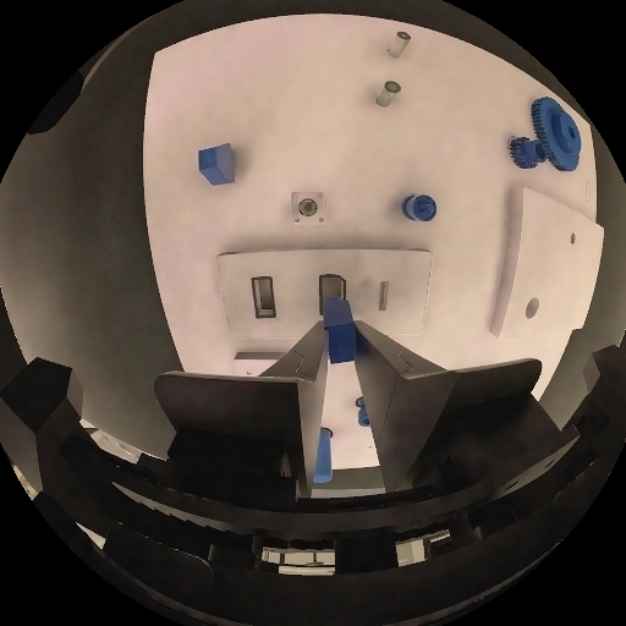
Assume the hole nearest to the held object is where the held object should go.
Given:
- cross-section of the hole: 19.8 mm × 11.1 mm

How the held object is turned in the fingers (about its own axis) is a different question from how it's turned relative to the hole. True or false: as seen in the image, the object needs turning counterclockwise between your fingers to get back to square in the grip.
False
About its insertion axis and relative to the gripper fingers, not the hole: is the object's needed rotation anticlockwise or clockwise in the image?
clockwise
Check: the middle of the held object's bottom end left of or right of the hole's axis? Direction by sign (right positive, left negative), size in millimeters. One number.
+0.5
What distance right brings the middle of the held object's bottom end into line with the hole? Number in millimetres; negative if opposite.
-0.5
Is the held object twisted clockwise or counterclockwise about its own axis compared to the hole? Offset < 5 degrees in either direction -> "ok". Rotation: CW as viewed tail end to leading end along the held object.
counterclockwise
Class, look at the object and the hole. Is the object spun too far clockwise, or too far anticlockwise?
anticlockwise
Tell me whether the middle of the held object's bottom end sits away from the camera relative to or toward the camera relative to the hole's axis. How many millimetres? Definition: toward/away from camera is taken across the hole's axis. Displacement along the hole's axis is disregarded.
away, 6.0 mm
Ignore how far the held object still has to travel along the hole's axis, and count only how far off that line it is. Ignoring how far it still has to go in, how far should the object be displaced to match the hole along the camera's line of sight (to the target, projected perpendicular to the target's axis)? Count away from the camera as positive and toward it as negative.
-6.0 mm
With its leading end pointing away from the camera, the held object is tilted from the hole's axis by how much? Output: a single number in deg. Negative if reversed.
-9
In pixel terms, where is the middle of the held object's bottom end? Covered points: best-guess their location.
[336, 311]
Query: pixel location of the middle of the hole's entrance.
[332, 295]
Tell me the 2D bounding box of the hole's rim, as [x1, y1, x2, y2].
[322, 277, 343, 312]
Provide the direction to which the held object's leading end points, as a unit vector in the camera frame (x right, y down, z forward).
[0.00, -0.55, 0.84]
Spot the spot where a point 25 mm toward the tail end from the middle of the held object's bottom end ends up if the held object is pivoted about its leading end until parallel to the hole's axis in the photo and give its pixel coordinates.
[341, 335]
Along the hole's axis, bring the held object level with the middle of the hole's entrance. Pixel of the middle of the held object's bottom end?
[335, 305]
